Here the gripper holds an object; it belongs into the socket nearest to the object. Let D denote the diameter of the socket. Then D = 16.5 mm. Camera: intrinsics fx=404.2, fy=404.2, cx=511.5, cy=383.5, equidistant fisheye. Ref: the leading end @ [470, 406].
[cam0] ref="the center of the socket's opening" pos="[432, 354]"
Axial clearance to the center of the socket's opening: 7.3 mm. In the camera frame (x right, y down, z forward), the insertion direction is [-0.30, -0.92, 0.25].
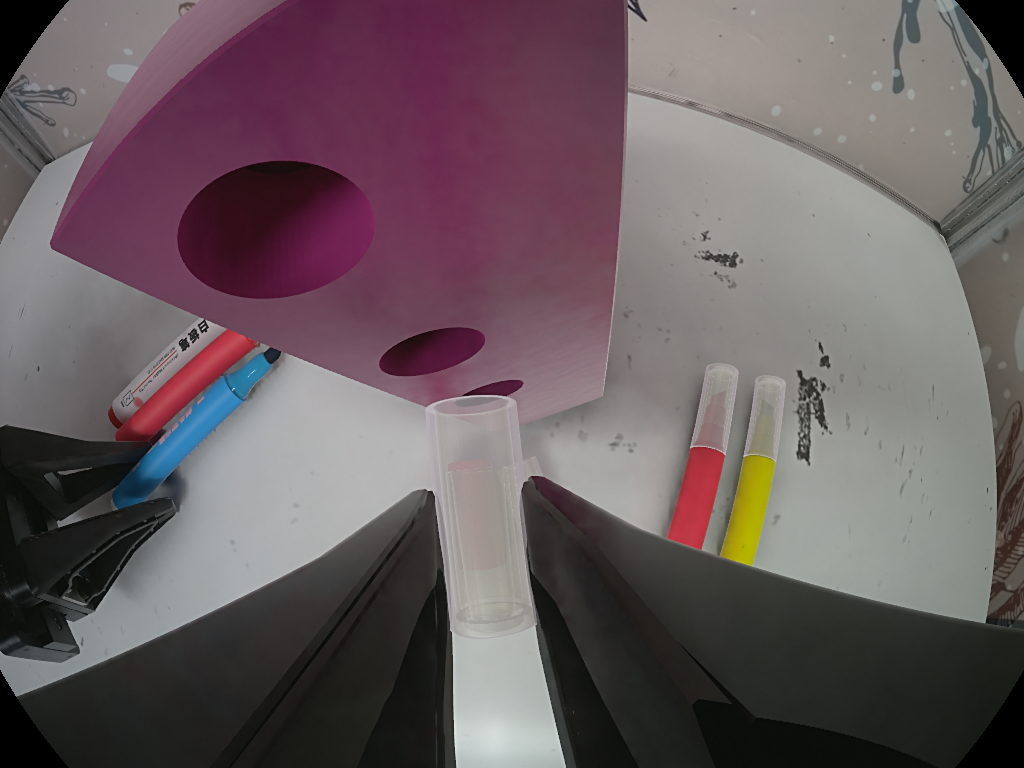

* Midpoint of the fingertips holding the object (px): [482, 520]
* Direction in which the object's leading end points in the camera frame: [-0.11, -0.96, 0.26]

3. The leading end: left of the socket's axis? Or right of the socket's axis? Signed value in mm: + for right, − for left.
3.5

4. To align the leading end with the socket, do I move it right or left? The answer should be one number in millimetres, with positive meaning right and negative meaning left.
-3.5

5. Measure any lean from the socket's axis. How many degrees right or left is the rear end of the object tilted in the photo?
11° left.

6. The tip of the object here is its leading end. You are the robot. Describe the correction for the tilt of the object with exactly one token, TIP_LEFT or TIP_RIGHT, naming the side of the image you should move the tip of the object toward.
TIP_LEFT
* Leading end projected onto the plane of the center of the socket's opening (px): [459, 366]
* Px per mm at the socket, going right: 6.6

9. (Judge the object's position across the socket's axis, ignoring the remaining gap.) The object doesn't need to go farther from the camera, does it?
No, it doesn't.

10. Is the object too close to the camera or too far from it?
Too far
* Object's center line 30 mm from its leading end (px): [489, 587]
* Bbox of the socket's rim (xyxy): [379, 327, 485, 376]
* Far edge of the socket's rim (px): [438, 371]
